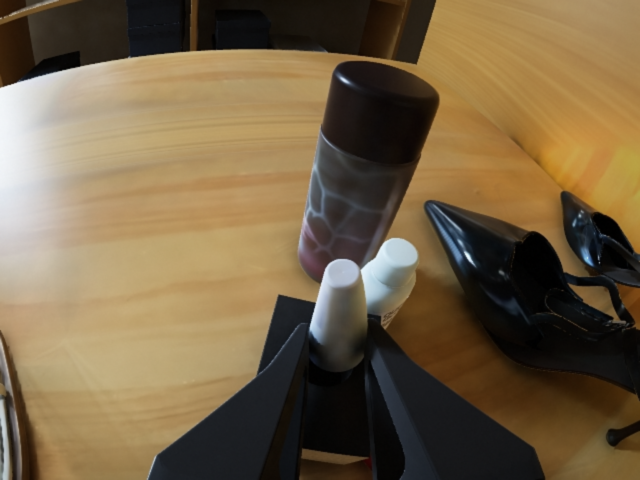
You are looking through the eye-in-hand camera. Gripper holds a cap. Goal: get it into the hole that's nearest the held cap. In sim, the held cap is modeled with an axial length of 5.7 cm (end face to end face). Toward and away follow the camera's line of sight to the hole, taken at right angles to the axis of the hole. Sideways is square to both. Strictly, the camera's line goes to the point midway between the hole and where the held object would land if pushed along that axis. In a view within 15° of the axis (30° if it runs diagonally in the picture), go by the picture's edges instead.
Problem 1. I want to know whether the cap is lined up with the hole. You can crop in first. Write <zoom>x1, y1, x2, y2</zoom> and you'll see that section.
<zoom>220, 200, 480, 460</zoom>
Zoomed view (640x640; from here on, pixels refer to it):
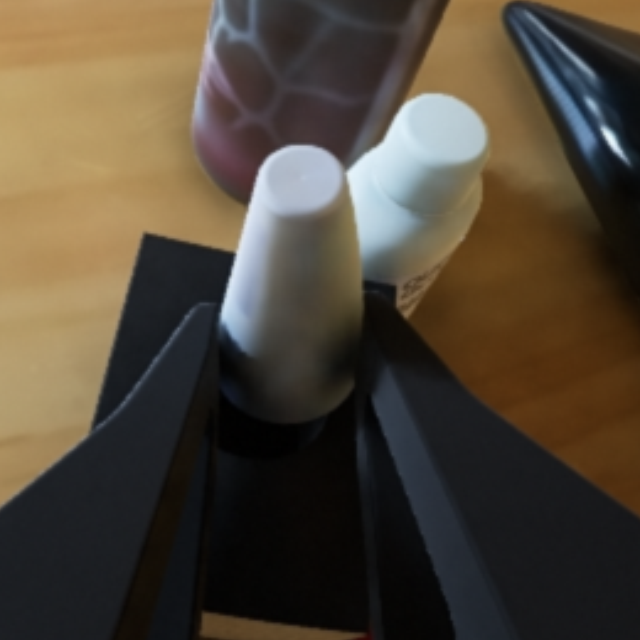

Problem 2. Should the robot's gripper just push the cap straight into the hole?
No. Swing the cap's upper end 6.6° right and 9.7° away from the camera, pivoting on its leading end. Move the cap 1.8 mm left and 6.0 mm toward the camera. Then push it straight in.

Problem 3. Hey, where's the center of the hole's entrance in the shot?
(256, 392)

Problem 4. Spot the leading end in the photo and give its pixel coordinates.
(286, 359)

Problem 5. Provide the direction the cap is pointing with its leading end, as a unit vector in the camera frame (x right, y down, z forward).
[0.01, 0.60, 0.80]

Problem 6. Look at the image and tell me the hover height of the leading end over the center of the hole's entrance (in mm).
3.6

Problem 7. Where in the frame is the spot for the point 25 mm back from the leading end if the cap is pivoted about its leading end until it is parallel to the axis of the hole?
(324, 284)

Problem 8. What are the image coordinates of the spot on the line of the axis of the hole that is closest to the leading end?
(260, 384)

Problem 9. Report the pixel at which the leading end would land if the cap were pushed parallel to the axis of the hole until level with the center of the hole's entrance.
(281, 367)
